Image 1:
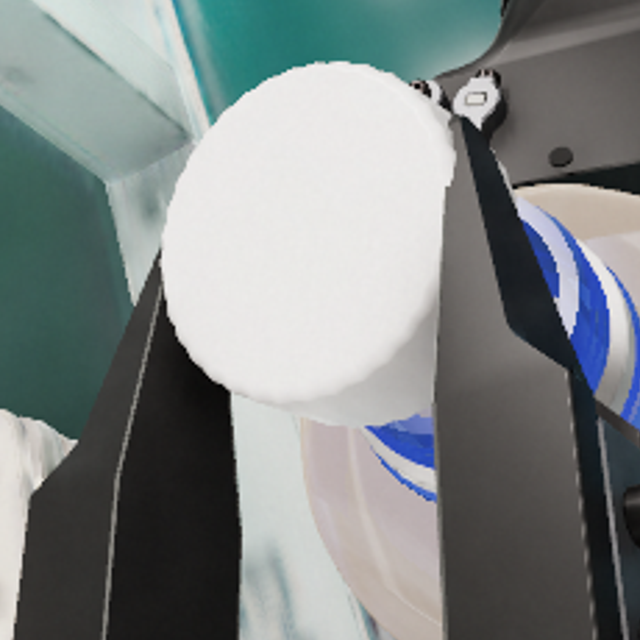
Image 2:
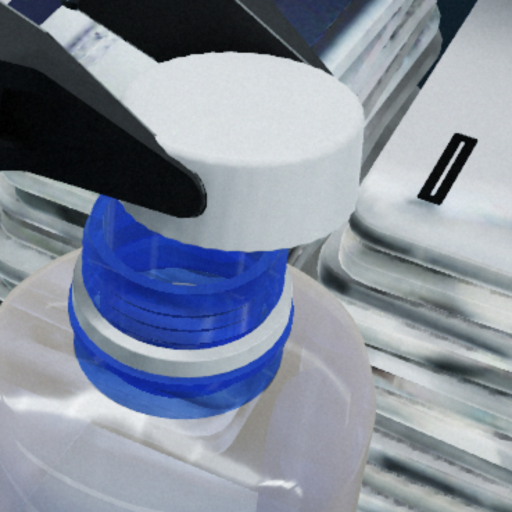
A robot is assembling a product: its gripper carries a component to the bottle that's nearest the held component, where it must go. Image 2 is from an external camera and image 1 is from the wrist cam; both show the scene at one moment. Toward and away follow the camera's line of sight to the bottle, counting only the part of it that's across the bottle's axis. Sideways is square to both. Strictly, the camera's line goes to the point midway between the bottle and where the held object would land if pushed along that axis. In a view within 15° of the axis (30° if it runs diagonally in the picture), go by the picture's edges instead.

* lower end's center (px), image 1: (370, 261)
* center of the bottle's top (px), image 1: (443, 304)
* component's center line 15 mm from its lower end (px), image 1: (295, 224)
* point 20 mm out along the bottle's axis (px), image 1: (373, 222)
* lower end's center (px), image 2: (236, 190)
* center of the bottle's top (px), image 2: (187, 225)
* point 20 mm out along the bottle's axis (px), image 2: (195, 124)
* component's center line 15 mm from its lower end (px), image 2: (241, 102)
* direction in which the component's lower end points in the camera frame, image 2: [-0.04, 0.86, 0.51]
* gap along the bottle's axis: 6 mm
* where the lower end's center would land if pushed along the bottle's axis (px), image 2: (233, 219)
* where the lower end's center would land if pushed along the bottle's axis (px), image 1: (390, 283)

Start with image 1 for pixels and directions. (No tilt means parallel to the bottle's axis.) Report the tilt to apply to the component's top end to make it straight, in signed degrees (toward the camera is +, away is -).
-3°

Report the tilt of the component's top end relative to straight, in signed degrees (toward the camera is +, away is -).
+3°

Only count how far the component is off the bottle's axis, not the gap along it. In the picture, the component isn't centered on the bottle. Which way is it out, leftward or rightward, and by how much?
Leftward, 3 mm

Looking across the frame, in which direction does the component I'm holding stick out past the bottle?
To the left.

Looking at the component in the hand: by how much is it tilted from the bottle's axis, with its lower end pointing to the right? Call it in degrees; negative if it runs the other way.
12

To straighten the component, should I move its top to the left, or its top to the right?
Top to the right

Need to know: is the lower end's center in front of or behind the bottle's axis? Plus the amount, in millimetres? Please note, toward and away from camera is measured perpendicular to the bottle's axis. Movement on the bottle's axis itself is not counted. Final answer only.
behind, 7 mm

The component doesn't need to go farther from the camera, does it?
No, it doesn't.

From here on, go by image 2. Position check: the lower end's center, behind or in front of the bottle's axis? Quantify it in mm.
behind, 2 mm

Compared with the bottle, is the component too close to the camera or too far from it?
Too far
